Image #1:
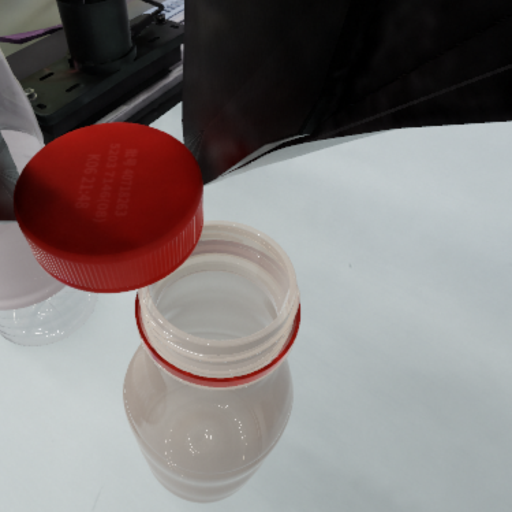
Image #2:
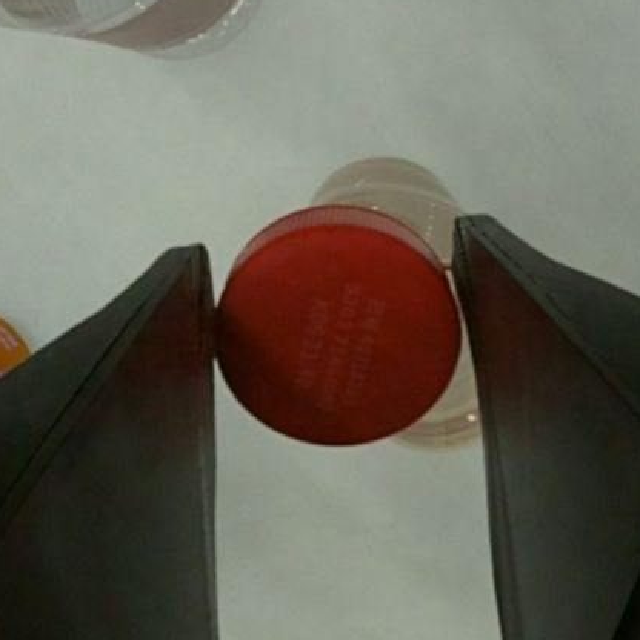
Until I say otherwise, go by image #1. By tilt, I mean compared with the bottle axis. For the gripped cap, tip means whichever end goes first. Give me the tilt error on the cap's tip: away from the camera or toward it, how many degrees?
Away from the camera, 3°
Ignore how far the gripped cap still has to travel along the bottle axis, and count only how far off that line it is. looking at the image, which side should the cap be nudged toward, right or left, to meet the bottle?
right
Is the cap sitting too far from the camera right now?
Yes
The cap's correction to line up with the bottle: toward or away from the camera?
Toward
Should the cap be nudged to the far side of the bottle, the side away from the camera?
No
